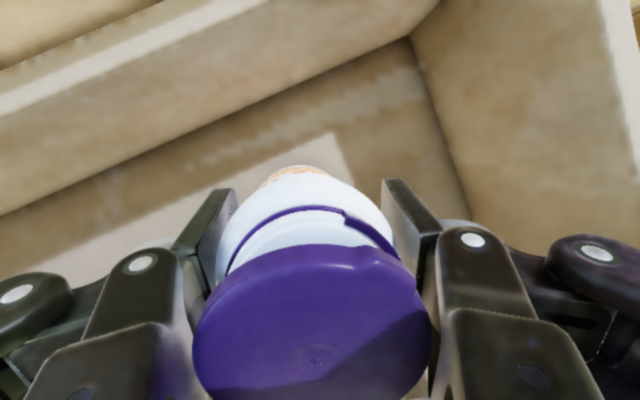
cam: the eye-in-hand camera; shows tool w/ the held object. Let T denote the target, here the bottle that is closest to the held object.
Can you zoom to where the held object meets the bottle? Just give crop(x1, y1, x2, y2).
crop(140, 50, 490, 400)
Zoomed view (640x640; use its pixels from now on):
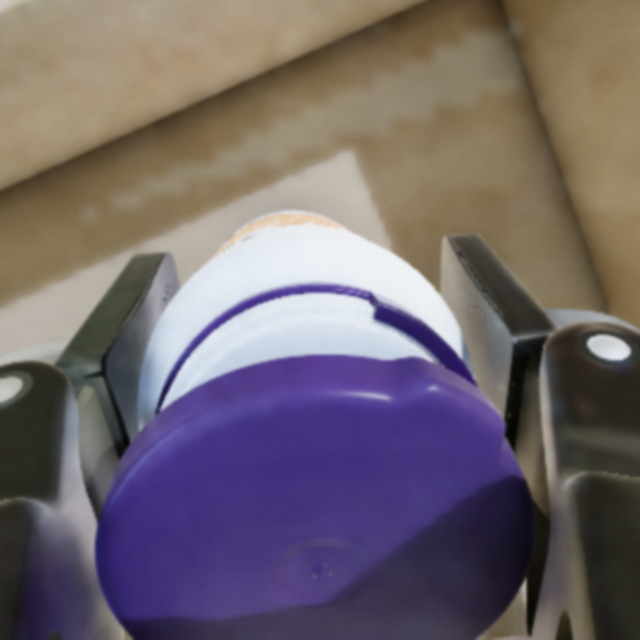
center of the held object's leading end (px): (322, 521)
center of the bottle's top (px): (322, 477)
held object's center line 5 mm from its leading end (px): (326, 570)
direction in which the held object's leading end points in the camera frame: [-0.07, -0.41, 0.91]
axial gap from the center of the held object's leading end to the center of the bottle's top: 7.6 mm
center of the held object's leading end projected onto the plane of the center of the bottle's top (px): (316, 478)

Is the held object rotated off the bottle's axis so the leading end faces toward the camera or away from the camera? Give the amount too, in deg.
15° toward

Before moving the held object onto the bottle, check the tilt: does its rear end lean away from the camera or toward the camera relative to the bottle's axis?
away
